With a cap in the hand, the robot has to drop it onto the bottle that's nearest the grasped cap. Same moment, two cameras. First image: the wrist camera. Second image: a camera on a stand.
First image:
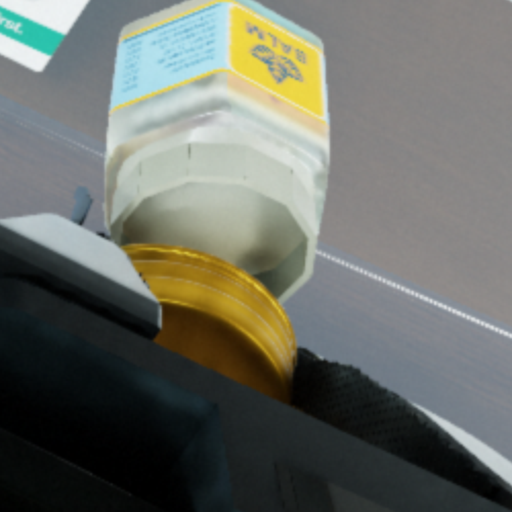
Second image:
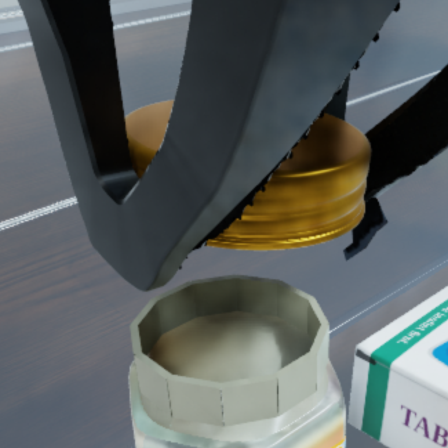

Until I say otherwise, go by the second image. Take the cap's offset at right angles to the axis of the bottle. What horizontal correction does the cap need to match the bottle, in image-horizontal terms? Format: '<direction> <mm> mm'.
left 3.7 mm
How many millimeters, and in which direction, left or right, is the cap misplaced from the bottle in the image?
3.7 mm, right
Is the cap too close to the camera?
No.
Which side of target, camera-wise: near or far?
Far.
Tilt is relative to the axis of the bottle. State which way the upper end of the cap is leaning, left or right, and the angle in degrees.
Right, 6 degrees
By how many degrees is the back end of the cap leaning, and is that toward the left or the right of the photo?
6°, toward the right.
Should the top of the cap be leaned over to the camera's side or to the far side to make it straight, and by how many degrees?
To the camera's side, 2 degrees.
